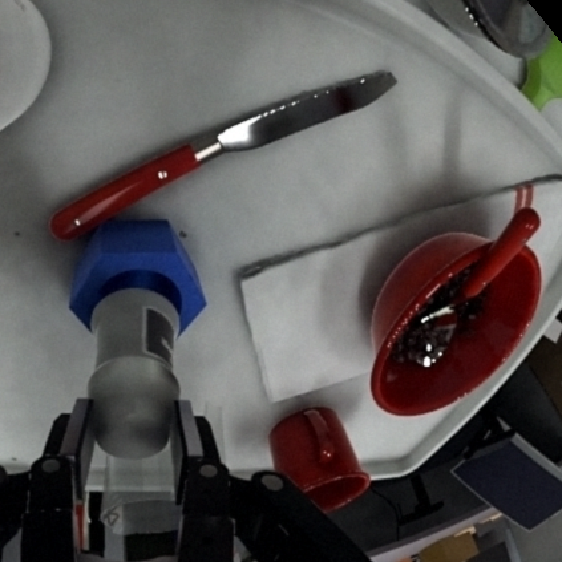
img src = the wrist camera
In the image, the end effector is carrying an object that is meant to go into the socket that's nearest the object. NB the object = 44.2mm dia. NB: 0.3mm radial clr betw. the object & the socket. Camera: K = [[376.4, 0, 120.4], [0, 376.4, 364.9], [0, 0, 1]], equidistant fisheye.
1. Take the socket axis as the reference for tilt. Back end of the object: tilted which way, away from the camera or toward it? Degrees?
Toward the camera, 1.5°

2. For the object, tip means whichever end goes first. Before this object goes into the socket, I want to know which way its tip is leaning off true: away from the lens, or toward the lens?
Away from the lens

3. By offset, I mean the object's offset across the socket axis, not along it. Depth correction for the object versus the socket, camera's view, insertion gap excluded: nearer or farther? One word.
nearer

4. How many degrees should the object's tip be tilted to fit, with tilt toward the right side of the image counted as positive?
-3.6°

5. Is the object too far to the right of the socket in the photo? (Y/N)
N

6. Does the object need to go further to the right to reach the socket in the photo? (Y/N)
Y
